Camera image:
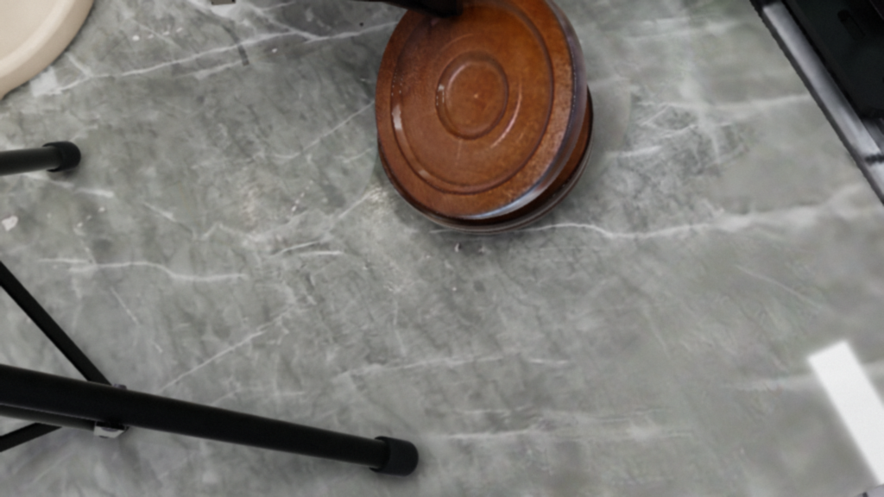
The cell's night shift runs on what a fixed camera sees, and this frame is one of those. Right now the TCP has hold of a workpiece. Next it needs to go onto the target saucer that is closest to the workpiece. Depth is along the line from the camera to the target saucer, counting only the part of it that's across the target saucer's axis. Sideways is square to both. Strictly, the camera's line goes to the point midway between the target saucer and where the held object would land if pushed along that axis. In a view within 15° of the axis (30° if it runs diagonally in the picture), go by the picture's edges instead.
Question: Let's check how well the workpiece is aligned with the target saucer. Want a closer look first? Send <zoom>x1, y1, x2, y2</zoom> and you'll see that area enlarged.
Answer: <zoom>330, 0, 800, 470</zoom>
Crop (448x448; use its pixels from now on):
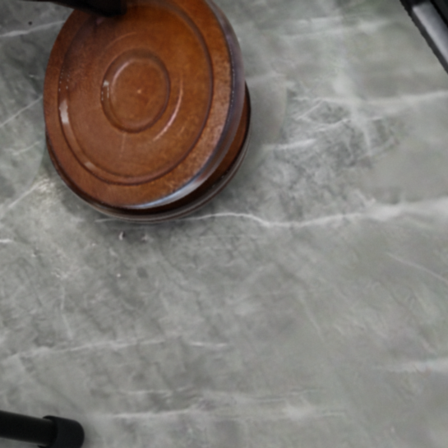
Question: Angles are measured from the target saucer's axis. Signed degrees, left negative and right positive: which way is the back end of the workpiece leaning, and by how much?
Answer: -28°
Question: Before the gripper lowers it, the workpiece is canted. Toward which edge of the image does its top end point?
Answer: Left
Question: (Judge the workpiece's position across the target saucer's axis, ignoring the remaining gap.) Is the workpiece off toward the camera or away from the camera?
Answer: toward the camera
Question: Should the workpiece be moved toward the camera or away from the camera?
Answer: away from the camera
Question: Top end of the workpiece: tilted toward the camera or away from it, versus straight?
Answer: Toward
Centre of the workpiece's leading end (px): (144, 93)
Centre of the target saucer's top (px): (144, 115)
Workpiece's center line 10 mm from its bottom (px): (132, 91)
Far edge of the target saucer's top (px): (107, 33)
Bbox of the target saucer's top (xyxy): [44, 22, 250, 215]
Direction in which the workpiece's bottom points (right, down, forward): [0.60, -0.03, 0.80]
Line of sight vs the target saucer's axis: 27°
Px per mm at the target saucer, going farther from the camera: 1.7
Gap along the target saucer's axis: 41.2 mm
